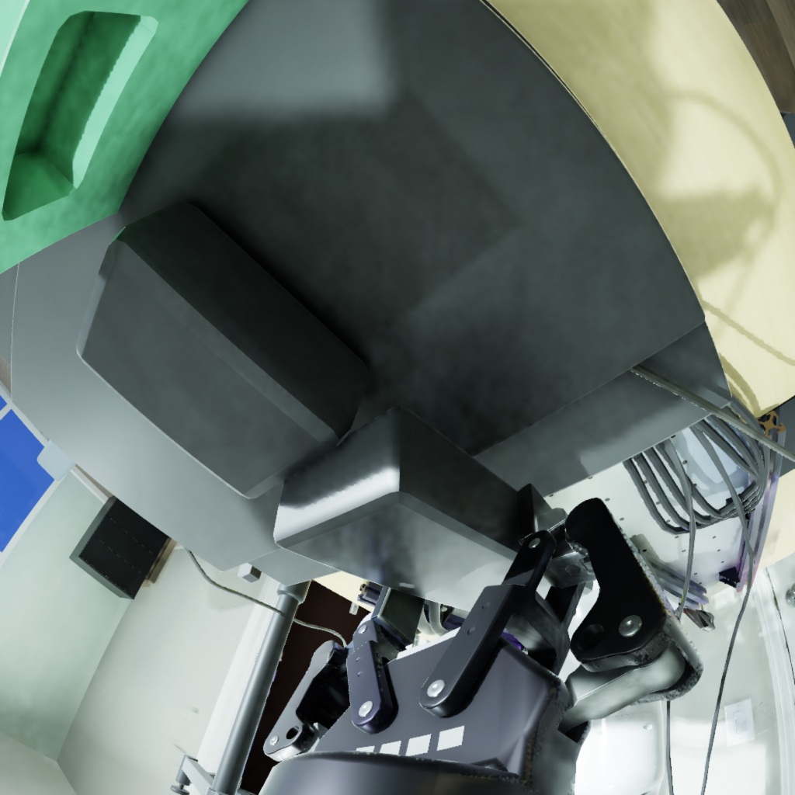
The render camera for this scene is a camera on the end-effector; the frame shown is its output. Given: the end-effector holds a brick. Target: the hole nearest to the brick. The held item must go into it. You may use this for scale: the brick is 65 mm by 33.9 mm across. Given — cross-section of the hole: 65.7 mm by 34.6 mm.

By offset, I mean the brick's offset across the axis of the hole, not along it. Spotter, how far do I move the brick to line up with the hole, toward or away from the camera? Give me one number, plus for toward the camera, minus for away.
+24.5 mm
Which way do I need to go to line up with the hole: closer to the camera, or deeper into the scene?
Closer to the camera.
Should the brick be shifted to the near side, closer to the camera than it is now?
Yes
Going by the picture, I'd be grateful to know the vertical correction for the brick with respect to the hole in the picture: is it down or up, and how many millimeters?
Up, 25.4 mm
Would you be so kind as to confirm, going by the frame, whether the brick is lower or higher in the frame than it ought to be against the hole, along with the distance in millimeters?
Lower, 25.4 mm
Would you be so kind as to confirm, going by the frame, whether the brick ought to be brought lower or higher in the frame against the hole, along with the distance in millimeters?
Higher, 25.4 mm
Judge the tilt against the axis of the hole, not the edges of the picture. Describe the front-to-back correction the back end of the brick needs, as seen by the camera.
Leaning toward the camera
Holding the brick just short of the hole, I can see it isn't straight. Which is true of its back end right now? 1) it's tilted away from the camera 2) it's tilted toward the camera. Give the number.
1
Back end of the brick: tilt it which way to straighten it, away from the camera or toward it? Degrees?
Toward the camera, 10°
